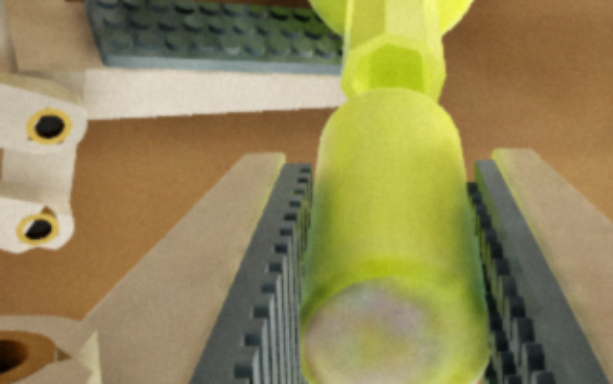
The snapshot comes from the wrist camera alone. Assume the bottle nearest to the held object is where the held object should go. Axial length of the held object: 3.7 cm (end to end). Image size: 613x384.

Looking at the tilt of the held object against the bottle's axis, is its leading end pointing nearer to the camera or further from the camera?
Further

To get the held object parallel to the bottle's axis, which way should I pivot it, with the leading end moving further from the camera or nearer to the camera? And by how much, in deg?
Nearer, 2°

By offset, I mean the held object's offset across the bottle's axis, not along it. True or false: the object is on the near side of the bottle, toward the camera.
False

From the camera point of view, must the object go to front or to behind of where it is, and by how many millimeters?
To front, 6 mm
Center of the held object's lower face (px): [390, 148]
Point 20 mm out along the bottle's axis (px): [395, 165]
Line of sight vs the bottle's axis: 26°
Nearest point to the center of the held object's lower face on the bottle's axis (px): [393, 104]
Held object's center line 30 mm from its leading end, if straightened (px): [393, 311]
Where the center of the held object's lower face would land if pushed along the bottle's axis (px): [389, 122]
